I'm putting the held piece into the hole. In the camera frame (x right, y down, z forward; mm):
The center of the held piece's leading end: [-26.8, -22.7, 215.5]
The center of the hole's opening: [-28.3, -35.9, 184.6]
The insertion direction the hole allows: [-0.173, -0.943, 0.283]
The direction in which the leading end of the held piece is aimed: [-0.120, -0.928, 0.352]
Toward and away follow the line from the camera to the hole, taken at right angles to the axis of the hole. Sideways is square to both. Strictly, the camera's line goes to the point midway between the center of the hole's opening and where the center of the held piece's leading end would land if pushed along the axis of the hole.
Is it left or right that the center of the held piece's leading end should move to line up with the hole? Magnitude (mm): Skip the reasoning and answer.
Left, 3 mm

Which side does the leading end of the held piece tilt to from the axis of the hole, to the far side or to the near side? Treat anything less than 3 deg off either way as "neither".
Far side

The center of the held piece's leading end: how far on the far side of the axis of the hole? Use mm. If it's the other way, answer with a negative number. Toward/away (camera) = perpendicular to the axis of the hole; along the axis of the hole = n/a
33

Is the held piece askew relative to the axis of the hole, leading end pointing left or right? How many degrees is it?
Right, 3 deg
